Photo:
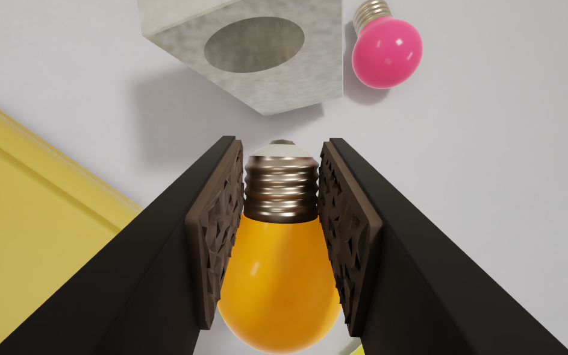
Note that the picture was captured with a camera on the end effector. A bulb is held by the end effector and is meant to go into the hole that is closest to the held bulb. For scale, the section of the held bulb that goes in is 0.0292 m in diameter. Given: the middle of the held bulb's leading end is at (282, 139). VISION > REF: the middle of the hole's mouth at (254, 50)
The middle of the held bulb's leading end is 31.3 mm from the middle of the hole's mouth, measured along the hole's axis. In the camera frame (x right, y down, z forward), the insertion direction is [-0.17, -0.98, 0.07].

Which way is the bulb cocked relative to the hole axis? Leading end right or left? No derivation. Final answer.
Right
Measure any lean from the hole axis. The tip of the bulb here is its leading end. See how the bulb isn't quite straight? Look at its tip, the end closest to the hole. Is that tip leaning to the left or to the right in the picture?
Right
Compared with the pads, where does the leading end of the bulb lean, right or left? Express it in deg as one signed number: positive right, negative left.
0
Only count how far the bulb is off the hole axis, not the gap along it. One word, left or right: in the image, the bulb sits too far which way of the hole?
right
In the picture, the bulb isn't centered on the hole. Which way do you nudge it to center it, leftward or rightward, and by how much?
Leftward, 3.8 mm
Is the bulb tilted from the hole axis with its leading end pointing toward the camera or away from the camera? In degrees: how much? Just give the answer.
5° toward
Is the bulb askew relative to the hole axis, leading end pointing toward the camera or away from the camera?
Toward
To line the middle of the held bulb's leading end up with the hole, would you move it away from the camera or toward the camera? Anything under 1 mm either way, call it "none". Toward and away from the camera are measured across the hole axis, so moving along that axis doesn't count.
Toward
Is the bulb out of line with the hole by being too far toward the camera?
No
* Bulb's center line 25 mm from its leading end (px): (280, 213)
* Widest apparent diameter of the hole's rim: 102 px
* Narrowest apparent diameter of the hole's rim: 54 px
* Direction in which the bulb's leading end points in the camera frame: [0.02, -1.00, -0.02]
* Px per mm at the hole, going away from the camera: 1.5
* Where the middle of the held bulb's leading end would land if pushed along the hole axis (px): (266, 50)
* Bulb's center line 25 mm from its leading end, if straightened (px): (295, 213)
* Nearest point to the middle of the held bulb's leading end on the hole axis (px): (270, 140)
